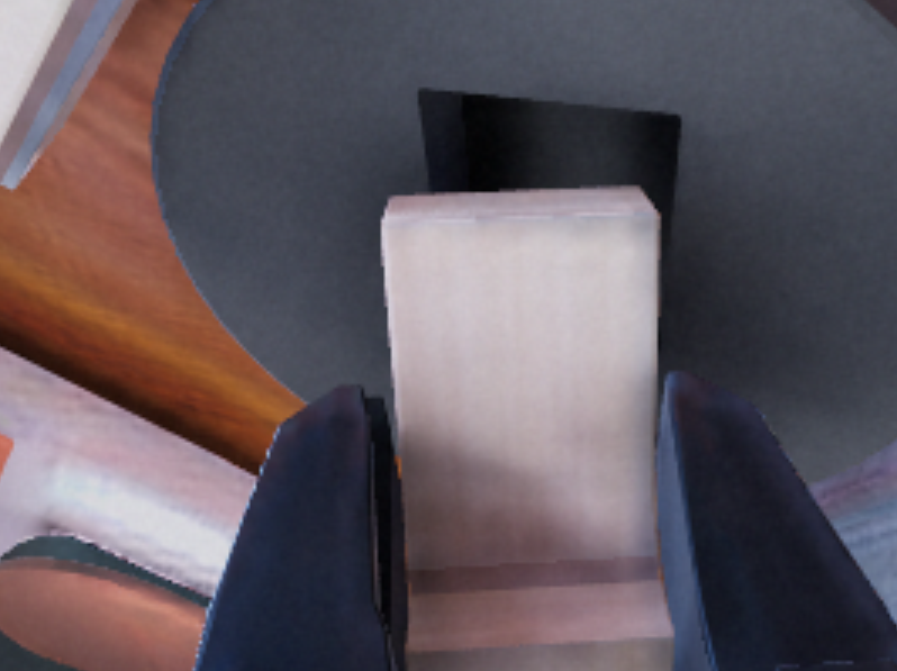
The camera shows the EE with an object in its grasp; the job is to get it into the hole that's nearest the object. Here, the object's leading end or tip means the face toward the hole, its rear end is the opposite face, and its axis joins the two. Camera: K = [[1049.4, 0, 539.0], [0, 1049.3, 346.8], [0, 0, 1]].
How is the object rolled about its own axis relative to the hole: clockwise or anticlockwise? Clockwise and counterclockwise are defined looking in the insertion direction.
Anticlockwise
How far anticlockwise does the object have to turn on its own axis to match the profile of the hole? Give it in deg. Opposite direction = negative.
-2
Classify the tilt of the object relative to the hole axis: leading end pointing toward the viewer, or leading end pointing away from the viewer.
Away
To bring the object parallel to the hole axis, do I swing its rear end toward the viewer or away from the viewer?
Away
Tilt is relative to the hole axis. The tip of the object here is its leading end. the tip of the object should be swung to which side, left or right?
right
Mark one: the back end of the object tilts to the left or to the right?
right
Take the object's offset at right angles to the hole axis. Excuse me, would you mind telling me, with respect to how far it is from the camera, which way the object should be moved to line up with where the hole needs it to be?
Nearer the camera
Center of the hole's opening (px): x=550, y=287
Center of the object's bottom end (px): x=523, y=421
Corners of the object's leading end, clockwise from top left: x=388, y=194, x=641, y=184, x=637, y=611, x=422, y=625
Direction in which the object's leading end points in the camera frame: [-0.07, -0.36, 0.93]
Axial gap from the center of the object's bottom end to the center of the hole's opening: 18.8 mm
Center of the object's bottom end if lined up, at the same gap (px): x=522, y=395
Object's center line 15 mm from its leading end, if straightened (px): x=497, y=521
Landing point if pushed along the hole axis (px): x=551, y=314
